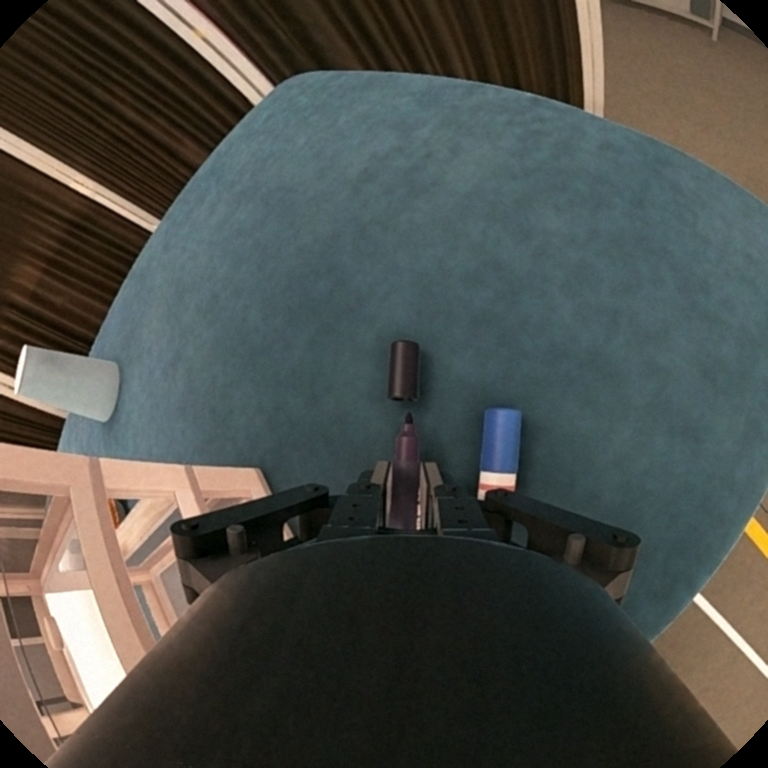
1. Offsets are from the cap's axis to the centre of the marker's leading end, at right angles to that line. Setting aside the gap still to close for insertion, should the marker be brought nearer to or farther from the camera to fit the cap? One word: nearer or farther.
farther
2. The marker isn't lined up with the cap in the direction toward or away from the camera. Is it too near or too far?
Too near
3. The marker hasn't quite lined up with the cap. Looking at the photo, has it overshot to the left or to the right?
It has overshot to the right.
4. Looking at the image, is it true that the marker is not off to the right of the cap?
No
